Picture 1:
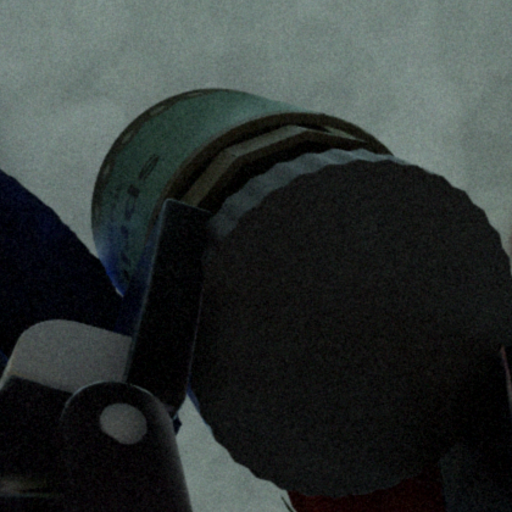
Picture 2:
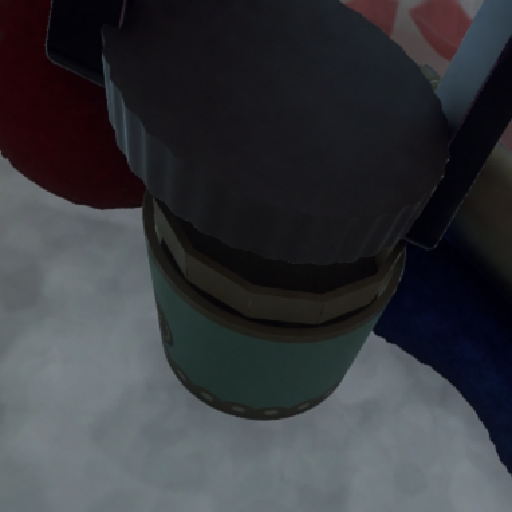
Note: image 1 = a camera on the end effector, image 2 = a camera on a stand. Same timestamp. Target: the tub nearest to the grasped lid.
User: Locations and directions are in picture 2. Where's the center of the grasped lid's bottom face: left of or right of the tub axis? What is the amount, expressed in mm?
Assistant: 2.6 mm left

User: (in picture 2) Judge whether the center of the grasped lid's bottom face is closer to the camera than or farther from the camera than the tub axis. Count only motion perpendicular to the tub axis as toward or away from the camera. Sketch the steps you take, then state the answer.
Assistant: Picture 2: leading end at (284, 137), tub at (291, 192)
Picture 1: leading end at (337, 314), tub at (312, 272)
Let g be the gap along the axis, d the offset away from picture 2's camera, and s the offset to the right in picture 2
s ≈ -2.6 mm
In picture 2 it looks 7.7 mm out along the axis: 0.7 g + 0.71 d + 0.01 s = 7.7
In picture 1 it looks 3.3 mm across the axis (down is positive): 0.96 d + 0.26 s = 3.3
Solving: g = 6.8 mm, d = 4.1 mm
Final answer: Farther

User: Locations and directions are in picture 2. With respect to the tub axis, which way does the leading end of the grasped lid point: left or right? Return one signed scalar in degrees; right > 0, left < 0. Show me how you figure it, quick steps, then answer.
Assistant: Leading end at (284, 137)
10 mm back along its center line: (298, 78)
If it were straight, that would be at (294, 78)
The difference has a component of 4.3 px right
At about 7.49 px/mm, that's 4.3 / 7.49 = 0.6 mm
Its tail end leans asin(0.6 / 10) = 3° that way, so its leading end points left
Final answer: -3

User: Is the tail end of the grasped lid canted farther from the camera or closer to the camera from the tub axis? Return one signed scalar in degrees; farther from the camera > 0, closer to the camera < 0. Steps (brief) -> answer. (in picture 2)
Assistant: Leading end at (284, 137)
10 mm back along its center line: (298, 78)
If it were straight, that would be at (294, 78)
The difference has a component of 1.4 px farther from the camera
At about 4.7 px/mm, that's 1.4 / 4.7 = 0.3 mm
Its tail end leans asin(0.3 / 10) = 2° that way, so its leading end points closer to the camera
Final answer: +2

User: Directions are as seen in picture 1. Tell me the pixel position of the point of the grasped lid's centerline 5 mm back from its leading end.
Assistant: (349, 324)

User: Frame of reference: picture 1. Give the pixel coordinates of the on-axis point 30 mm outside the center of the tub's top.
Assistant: (404, 328)

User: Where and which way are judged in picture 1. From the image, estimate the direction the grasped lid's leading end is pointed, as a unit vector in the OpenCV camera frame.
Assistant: [-0.35, -0.25, 0.90]

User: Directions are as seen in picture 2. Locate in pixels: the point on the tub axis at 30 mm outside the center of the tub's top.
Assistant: (329, 3)

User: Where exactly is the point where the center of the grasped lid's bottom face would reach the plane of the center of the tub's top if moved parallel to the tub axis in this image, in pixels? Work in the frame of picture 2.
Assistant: (279, 170)

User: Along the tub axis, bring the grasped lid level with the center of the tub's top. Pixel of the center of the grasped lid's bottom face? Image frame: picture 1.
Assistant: (318, 302)

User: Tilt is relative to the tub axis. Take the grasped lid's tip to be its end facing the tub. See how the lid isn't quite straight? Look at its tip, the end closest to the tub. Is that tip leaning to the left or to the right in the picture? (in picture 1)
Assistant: Right

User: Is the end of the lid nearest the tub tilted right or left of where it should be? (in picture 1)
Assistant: right
